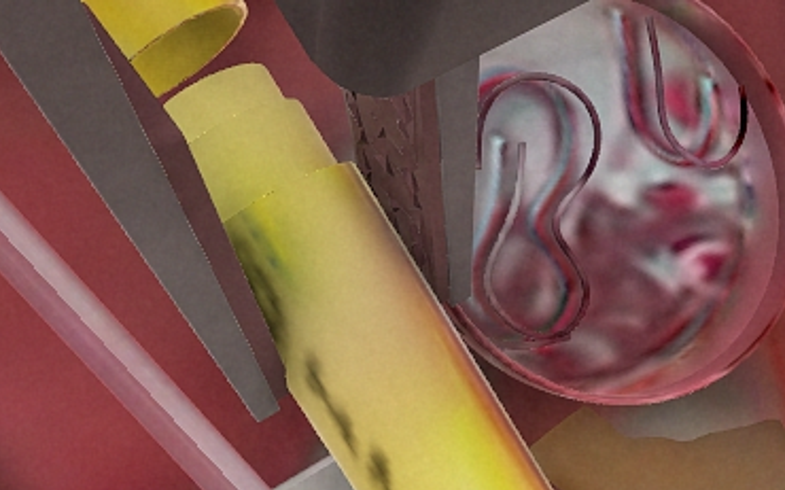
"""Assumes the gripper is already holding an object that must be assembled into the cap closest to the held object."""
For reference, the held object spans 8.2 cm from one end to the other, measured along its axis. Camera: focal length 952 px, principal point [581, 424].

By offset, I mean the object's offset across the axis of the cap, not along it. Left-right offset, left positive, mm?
-1 mm
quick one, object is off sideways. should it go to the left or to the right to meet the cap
to the left
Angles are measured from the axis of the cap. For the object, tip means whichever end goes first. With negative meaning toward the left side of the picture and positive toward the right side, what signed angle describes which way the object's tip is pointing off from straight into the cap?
+7°
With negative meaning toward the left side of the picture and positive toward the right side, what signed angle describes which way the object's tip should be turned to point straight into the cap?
-7°
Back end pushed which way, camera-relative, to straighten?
Away from the camera.
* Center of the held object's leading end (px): [209, 98]
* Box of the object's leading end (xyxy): [149, 63, 266, 132]
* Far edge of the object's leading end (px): [220, 113]
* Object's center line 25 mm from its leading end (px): [312, 262]
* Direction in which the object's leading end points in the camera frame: [-0.50, -0.85, -0.18]
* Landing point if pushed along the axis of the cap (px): [175, 56]
